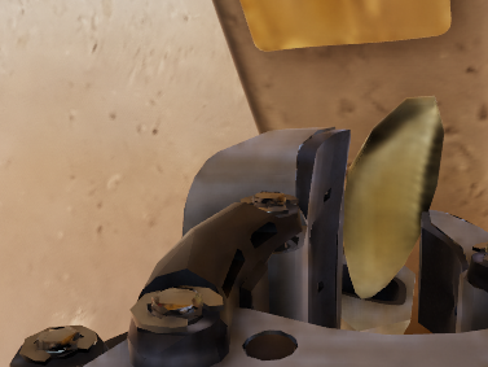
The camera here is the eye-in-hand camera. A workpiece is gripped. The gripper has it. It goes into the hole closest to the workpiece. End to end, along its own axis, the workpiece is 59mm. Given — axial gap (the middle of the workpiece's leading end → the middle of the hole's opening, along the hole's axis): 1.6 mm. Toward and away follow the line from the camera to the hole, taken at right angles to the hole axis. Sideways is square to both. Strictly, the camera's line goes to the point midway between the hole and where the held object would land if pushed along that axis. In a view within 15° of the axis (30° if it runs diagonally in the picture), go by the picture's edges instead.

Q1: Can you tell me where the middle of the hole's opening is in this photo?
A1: x=366, y=283

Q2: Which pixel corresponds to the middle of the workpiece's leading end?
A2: x=363, y=296

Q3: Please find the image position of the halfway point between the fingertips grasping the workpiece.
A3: x=384, y=234

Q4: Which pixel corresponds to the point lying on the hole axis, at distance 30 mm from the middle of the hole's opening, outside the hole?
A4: x=397, y=208

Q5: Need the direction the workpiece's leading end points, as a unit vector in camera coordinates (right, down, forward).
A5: [-0.16, 0.71, 0.69]

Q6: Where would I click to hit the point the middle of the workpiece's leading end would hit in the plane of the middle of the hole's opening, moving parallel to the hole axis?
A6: x=361, y=300

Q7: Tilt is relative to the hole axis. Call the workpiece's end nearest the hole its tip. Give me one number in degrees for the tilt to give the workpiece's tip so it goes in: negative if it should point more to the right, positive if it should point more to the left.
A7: +5°

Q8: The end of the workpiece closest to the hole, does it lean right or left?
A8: It leans right.

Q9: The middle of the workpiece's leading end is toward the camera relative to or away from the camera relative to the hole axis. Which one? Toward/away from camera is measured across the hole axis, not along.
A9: toward

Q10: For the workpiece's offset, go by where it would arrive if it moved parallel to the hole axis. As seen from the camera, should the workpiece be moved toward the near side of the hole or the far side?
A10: far

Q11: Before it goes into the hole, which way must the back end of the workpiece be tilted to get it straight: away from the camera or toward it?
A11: The back end must be tilted 5° toward the camera.

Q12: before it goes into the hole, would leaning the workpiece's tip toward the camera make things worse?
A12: yes
